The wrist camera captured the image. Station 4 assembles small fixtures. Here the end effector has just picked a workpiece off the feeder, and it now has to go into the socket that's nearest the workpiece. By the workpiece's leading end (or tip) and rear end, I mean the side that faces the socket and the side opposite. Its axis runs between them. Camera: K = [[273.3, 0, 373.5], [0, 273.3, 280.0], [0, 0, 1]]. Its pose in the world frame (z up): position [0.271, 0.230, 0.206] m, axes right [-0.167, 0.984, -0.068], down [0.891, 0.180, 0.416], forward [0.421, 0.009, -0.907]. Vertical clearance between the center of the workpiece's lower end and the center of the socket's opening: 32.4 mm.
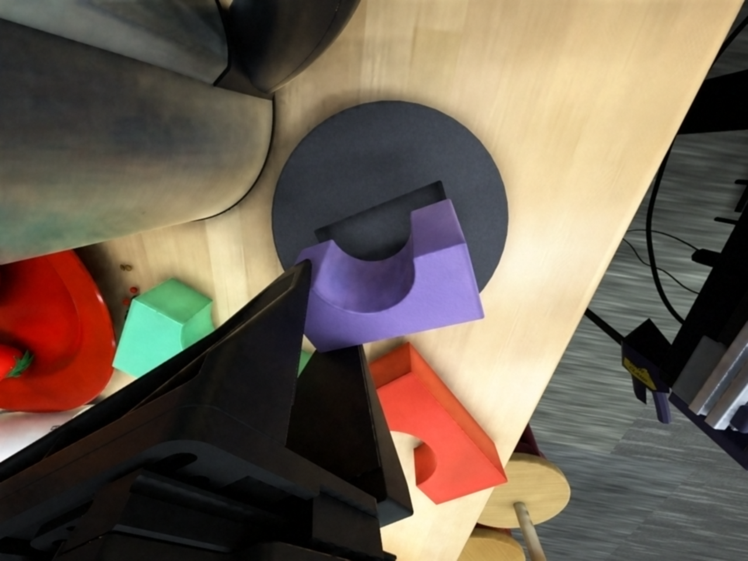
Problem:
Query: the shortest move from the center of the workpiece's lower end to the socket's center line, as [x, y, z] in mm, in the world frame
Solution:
[-0.2, 0.6, 0.0]

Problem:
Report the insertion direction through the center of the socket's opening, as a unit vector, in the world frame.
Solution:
[0.00, 0.00, -1.00]

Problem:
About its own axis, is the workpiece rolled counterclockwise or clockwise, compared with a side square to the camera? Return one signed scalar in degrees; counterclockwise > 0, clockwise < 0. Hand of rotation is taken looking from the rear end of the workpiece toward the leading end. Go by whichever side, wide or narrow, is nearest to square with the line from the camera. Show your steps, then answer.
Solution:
Across its leading end, its midline runs from (318, 276) to (459, 233)
Square to the camera, that would run from (309, 249) to (458, 264)
So it's rolled about 27° counterclockwise
Answer: 27

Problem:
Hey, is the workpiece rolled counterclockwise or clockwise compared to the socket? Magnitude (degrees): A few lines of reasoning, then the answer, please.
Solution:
Across its leading end, its midline runs from (318, 276) to (459, 233)
Matched to the socket, that would run from (318, 276) to (459, 233)
So it's rolled about 0°
Answer: 0°

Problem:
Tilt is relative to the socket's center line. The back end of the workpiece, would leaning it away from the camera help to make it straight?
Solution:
No

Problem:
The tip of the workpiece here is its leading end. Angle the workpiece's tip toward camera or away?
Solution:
away
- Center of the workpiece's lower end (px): (383, 256)
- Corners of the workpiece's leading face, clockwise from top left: (301, 249), (450, 197), (467, 264), (334, 300)
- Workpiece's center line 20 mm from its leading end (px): (380, 281)
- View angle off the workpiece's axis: 33°
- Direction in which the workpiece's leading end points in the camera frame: [0.08, -0.62, 0.78]
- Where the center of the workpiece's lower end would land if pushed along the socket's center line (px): (385, 238)
